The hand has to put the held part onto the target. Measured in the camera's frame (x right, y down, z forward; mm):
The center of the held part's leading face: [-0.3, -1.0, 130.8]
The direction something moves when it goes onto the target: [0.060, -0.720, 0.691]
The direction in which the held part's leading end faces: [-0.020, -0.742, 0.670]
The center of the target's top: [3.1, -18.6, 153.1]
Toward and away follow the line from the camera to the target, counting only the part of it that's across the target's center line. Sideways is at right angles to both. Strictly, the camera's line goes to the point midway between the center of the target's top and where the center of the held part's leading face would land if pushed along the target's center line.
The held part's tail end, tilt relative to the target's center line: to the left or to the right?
right

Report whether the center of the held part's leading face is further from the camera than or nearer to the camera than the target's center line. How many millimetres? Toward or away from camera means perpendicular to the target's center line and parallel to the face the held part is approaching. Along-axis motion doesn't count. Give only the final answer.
nearer, 3.7 mm

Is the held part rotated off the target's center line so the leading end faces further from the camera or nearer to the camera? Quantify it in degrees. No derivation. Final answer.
nearer, 2°

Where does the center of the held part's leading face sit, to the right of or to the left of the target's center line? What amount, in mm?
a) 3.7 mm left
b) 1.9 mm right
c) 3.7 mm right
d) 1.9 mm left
d
